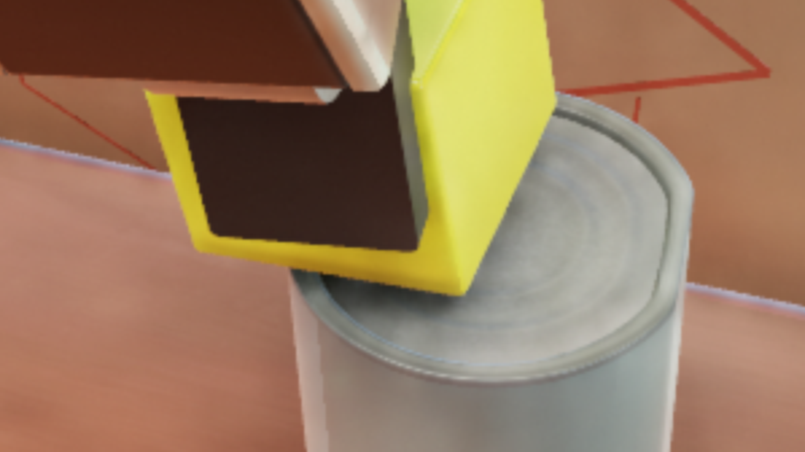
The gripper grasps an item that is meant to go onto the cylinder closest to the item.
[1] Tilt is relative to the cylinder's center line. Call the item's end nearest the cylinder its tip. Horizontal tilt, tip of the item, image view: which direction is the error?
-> Right
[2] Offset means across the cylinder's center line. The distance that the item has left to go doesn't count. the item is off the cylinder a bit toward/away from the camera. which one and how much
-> away, 3 mm
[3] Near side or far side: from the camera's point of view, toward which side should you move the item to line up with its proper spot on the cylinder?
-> Near side
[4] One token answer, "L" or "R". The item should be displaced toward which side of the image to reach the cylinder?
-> R
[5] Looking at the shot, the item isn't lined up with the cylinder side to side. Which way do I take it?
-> Right
